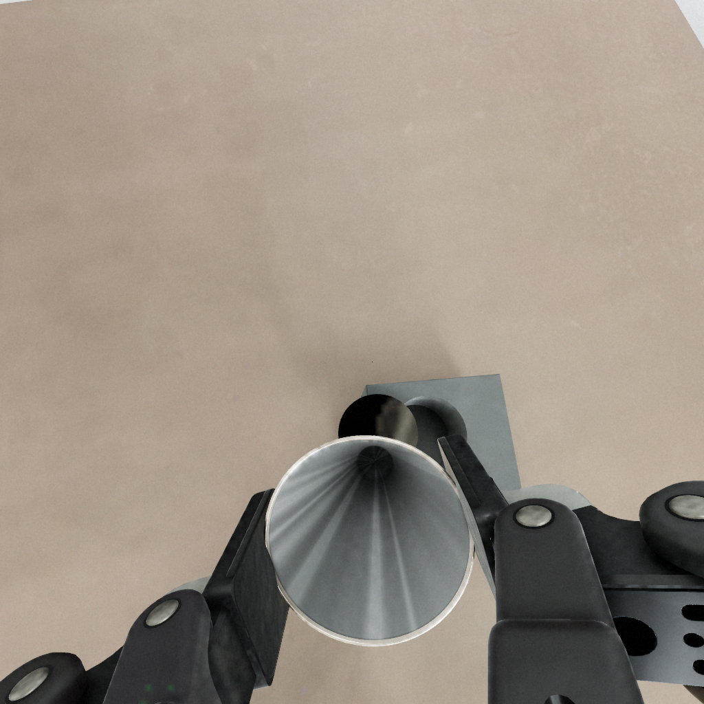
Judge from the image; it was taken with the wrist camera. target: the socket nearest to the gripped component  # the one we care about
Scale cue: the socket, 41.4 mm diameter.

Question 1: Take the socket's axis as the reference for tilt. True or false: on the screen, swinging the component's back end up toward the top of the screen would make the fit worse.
False
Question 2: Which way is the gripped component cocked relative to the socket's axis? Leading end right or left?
Right
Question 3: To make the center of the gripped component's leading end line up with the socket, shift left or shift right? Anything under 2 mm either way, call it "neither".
Right
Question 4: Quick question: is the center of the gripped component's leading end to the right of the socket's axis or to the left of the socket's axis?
Left
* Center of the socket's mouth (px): (428, 434)
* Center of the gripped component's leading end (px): (377, 433)
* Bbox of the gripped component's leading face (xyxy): [338, 393, 417, 473]
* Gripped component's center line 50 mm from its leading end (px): (375, 460)
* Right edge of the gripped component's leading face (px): (417, 434)
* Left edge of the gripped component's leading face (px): (338, 432)
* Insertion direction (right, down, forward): [-0.04, 0.26, 0.96]
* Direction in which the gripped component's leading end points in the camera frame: [0.08, -0.01, 1.00]
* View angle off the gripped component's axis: 12°
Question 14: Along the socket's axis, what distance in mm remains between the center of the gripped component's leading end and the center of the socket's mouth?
Can't tell exactly when looking along the axis: roughly 7 to 31 mm. A side view would help.
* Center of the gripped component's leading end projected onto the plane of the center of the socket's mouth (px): (375, 435)
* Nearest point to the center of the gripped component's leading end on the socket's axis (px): (435, 432)
